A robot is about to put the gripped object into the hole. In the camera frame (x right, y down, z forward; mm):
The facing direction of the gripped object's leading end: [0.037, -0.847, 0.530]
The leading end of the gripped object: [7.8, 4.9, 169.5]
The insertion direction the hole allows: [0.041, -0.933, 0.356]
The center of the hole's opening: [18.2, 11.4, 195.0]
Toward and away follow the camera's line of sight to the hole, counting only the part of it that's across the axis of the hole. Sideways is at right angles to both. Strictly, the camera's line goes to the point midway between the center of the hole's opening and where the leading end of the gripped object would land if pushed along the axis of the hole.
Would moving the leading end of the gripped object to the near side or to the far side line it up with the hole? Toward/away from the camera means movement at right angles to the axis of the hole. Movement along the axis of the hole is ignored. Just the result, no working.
far side
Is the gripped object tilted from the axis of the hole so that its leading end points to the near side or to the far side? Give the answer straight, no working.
far side
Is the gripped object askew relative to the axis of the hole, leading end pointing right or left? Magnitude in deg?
0.9 deg left
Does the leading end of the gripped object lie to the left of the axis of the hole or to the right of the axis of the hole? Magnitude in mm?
8.7 mm left
